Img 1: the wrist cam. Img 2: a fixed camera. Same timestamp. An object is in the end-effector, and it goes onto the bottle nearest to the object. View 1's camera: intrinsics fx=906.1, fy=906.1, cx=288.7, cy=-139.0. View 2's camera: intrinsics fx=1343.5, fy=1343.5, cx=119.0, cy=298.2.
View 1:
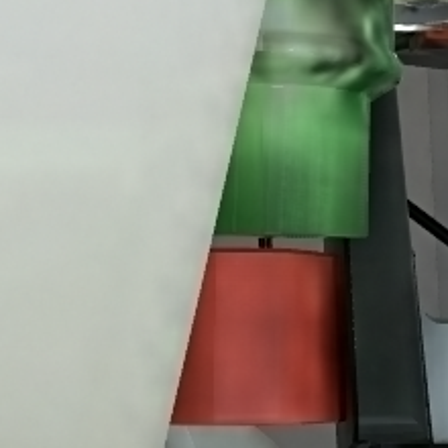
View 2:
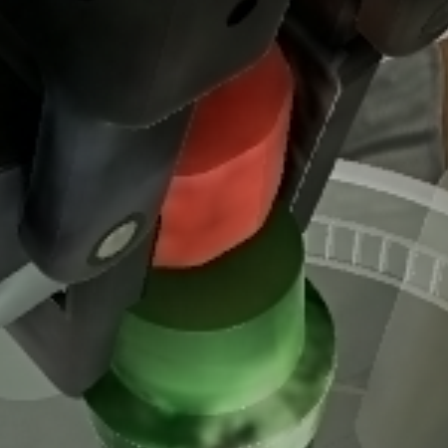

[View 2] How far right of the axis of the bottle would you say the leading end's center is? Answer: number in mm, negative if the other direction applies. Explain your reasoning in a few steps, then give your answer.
Leading end at (160, 171), bottle at (198, 247)
Gap along the axis ≈ 2.2 mm
Pushed straight on, it lands at (161, 186)
Its miss has a component of 33.3 px left
Scale that way ≈ 10.14 px/mm
Offset = 33.3 / 10.14 = 3.3 mm
Answer: -3.3

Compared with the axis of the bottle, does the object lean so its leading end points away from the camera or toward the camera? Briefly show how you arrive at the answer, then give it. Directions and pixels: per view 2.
If it were straight, the object would be seen about 43° from end-on
It's seen about 38° from end-on
Its back end leans 43 - 38 = 5° toward the camera, so its leading end points away from the camera
Answer: Away

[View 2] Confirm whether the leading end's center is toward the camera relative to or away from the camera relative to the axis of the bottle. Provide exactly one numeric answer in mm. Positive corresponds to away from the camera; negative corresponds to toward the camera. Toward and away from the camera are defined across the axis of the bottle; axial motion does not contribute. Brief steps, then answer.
View 2: leading end at (160, 171), bottle at (198, 247)
View 1: leading end at (237, 260), bottle at (264, 237)
Let g be the gap along the axis, d the offset away from view 2's camera, and s the offset to the right in view 2
s ≈ -3.3 mm
In view 2 it looks 7.7 mm out along the axis: 0.64 g + 0.77 d + 0.02 s = 7.7
In view 1 it looks 2.3 mm out along the axis: 1.0 g + 0.01 d - 0.01 s = 2.3
Solving: g = 2.2 mm, d = 8.3 mm
Answer: 8.3

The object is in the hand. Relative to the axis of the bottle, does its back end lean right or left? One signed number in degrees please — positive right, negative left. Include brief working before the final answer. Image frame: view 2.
Leading end at (160, 171)
10 mm back along its center line: (162, 105)
If it were straight, that would be at (155, 98)
The difference has a component of 6.8 px right
At about 10.74 px/mm, that's 6.8 / 10.74 = 0.6 mm
Its back end leans asin(0.6 / 10) = 3° that way, so its leading end points left
Answer: 3
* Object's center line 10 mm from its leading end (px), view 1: (235, 369)
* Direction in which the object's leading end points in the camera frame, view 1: [-0.01, -0.87, 0.49]
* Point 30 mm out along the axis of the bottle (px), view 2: (189, 6)
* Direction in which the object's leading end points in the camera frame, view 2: [0.01, 0.53, 0.85]
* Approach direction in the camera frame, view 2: [0.07, 0.61, 0.79]
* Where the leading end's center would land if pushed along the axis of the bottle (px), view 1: (238, 237)
